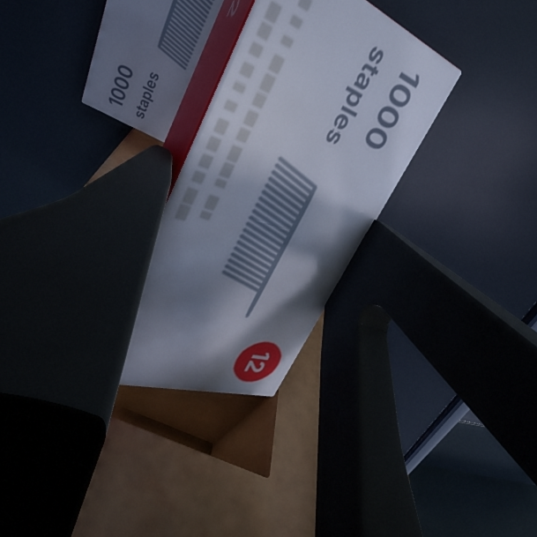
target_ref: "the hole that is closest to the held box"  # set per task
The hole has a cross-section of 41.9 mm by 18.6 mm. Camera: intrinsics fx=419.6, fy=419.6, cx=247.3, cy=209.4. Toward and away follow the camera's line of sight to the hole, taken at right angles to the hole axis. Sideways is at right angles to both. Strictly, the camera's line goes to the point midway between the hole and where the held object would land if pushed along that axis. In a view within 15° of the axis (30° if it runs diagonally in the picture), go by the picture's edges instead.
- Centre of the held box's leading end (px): (183, 365)
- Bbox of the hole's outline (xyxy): [59, 311, 278, 479]
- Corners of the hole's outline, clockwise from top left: (104, 311), (278, 388), (269, 479), (59, 396)
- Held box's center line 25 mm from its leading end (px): (239, 253)
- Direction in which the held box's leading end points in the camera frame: [-0.43, 0.87, 0.24]
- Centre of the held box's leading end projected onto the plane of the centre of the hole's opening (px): (169, 382)
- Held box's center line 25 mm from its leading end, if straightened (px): (241, 292)
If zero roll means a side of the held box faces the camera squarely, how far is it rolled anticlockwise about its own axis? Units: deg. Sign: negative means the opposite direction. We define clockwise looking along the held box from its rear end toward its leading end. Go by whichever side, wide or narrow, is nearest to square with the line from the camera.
31.5
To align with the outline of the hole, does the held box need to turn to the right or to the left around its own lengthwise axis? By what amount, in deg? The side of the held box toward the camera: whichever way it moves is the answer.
21.4 degrees left
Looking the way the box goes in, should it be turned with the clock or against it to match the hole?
With it
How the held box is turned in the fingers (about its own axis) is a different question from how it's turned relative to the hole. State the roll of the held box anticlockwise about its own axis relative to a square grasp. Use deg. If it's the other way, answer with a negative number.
12.9
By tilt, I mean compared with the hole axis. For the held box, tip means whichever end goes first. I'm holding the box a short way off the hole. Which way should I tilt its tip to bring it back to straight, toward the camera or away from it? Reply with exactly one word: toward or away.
away
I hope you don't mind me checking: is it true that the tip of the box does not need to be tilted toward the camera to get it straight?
Yes
